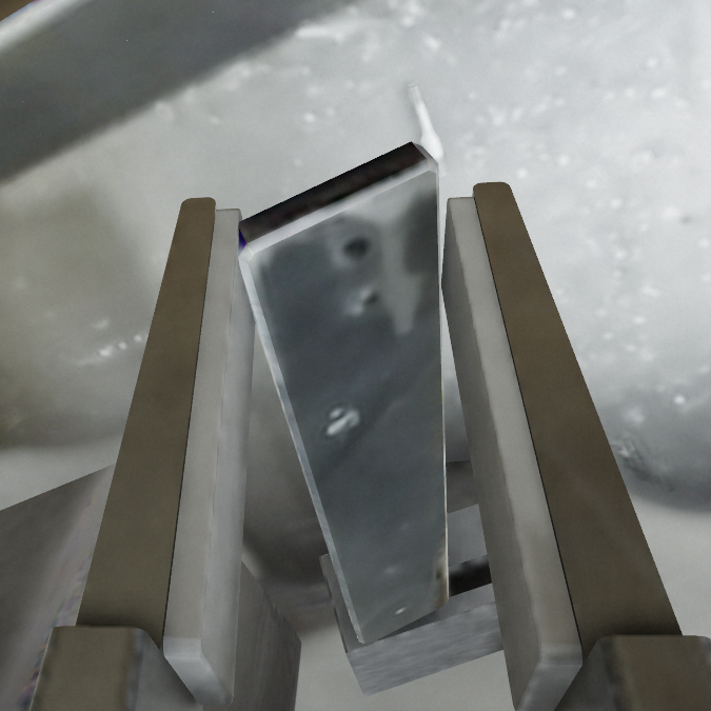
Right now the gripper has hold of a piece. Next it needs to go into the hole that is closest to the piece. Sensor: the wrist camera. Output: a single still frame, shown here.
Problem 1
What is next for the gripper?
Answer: Tilt the piece's rear end 5° closer to the camera, pivoting on its leading end. Twist it 8° clockwise, as seen from its rear end. Shift the piece 14.6 mm right and 8.6 mm farther from the camera. Then push it straight in.

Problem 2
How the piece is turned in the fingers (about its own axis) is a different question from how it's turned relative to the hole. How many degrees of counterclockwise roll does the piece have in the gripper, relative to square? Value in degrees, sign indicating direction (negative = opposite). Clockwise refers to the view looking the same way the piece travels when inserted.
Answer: 24

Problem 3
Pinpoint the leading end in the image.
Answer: x=402, y=615

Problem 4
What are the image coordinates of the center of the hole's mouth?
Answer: x=462, y=577

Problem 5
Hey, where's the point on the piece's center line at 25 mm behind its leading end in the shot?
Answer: x=394, y=568

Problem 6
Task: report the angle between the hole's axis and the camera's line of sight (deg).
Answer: 17

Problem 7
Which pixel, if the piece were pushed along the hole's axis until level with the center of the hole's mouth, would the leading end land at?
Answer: x=403, y=617

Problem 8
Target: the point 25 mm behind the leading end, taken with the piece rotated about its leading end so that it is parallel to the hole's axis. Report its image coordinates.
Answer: x=395, y=579
